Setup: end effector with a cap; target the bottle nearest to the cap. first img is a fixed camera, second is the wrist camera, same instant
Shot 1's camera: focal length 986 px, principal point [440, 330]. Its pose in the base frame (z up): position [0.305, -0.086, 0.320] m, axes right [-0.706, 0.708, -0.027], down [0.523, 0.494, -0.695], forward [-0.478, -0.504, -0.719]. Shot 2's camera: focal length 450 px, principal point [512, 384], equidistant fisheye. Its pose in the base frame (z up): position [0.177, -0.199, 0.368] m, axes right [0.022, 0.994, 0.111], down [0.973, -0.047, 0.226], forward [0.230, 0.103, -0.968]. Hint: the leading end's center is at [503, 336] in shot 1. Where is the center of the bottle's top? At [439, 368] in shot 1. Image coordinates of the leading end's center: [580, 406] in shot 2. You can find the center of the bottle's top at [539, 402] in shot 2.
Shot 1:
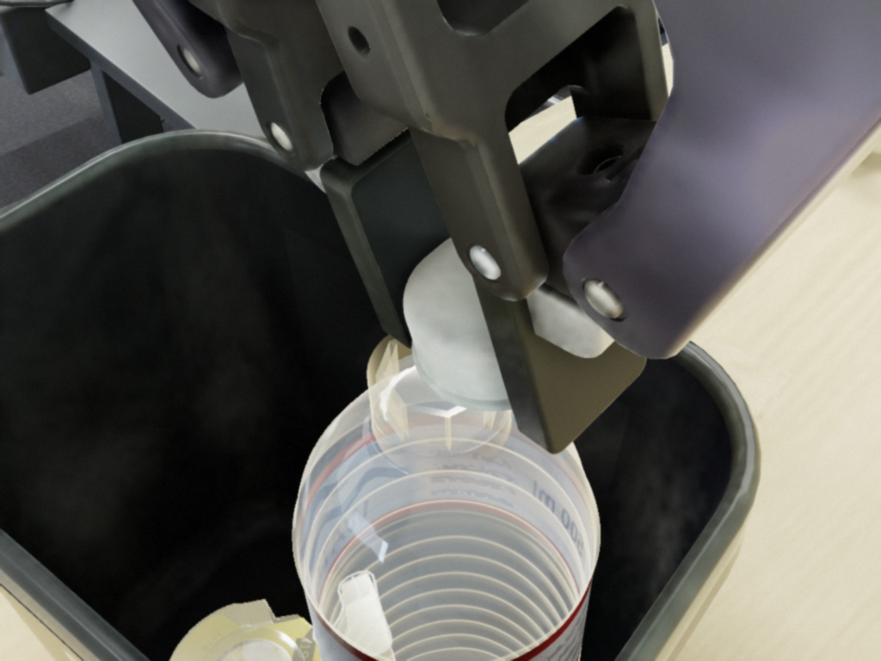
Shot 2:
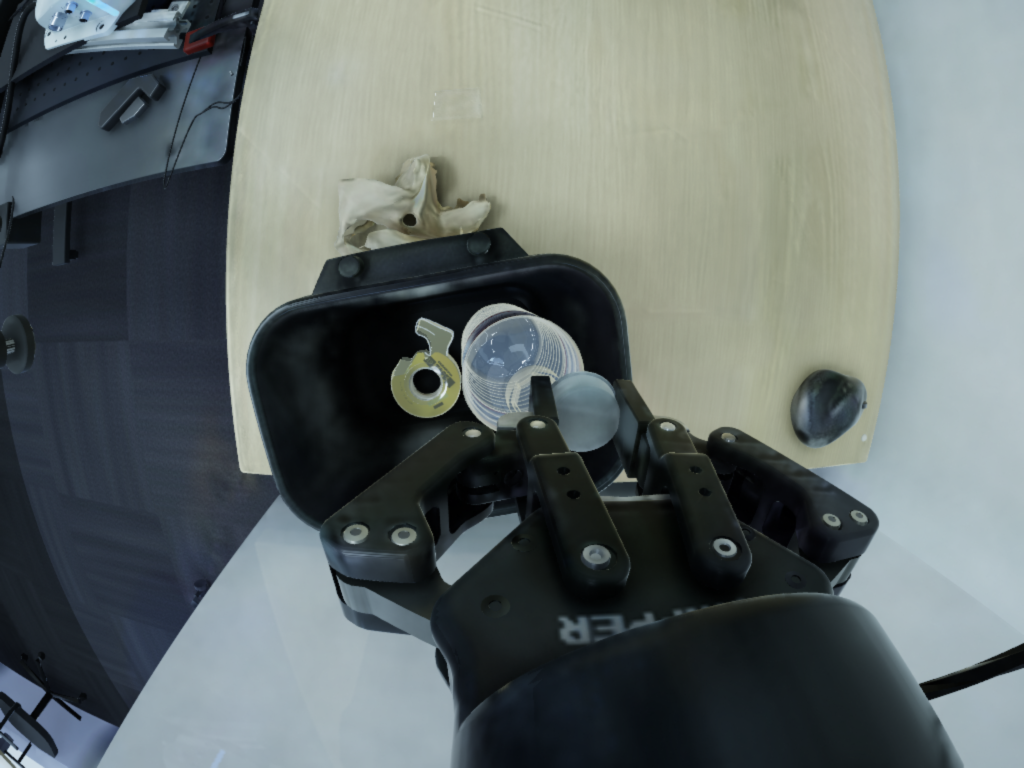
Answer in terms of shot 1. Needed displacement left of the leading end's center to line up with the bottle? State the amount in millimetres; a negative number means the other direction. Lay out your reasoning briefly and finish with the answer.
Leading end at [503, 336], bottle at [439, 368]
Gap along the axis ≈ 15.9 mm
Pushed straight on, it lands at [502, 401]
Its miss has a component of 62.6 px right
Scale that way ≈ 5.85 px/mm
Offset = 62.6 / 5.85 = 10.7 mm
Answer: 10.7

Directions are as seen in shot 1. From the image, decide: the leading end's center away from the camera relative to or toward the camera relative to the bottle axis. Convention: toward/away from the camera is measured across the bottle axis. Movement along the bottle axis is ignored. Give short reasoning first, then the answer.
Shot 1: leading end at [503, 336], bottle at [439, 368]
Shot 2: leading end at [580, 406], bottle at [539, 402]
Let g be the gap along the axis, d the offset away from shot 1's camera, and s the offset to the right in shot 1
s ≈ 10.7 mm
In shot 1 it looks 4.6 mm out along the axis: 0.67 g + 0.74 d - 0.03 s = 4.6
In shot 2 it looks 9.7 mm out along the axis: 0.31 g - 0.92 d - 0.22 s = 9.7
Solving: g = 15.9 mm, d = -7.7 mm
Answer: Toward

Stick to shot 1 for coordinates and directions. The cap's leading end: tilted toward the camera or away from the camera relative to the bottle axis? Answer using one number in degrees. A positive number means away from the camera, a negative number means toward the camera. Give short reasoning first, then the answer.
Leading end at [503, 336]
10 mm back along its center line: [492, 293]
If it were straight, that would be at [505, 290]
The difference has a component of 2.2 px toward the camera
At about 4.64 px/mm, that's 2.2 / 4.64 = 0.5 mm
Its tail end leans asin(0.5 / 10) = 3° that way, so its leading end points away from the camera
Answer: 3

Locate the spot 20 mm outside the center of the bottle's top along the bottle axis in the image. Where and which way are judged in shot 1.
[435, 284]

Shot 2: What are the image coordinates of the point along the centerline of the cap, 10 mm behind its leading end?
[583, 418]

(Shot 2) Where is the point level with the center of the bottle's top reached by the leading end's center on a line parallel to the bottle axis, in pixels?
[570, 396]
